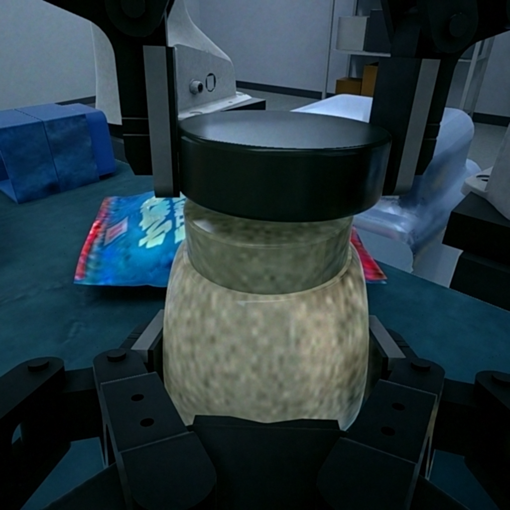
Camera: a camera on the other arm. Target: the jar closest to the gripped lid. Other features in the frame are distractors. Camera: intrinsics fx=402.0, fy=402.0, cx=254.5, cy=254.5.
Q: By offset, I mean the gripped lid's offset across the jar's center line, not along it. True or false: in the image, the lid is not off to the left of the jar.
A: True
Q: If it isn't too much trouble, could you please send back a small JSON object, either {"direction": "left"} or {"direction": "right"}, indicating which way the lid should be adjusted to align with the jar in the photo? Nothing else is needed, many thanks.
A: {"direction": "left"}
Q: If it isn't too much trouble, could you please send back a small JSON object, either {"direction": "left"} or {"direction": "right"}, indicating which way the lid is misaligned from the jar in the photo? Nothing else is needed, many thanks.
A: {"direction": "right"}
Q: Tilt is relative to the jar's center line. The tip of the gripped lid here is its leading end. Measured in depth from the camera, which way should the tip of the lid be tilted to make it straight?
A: Away from the camera
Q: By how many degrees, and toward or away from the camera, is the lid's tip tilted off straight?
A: 5 degrees, toward the camera.
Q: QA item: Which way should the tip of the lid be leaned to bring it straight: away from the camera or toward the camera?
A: The tip should be leaned 5° away from the camera.
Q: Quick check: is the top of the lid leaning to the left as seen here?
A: No.
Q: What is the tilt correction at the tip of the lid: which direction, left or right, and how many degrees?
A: Right, 2°
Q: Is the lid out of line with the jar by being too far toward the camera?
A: Yes
